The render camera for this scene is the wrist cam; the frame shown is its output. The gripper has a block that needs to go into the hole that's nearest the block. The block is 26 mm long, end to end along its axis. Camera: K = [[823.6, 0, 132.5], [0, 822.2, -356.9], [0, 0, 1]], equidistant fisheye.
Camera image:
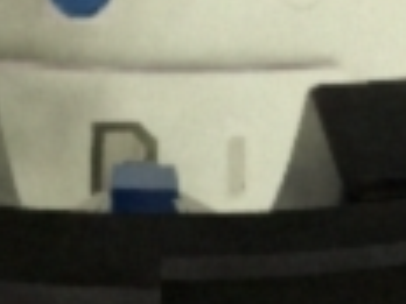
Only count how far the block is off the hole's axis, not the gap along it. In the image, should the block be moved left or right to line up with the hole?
Left
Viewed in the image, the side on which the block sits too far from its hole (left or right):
Right
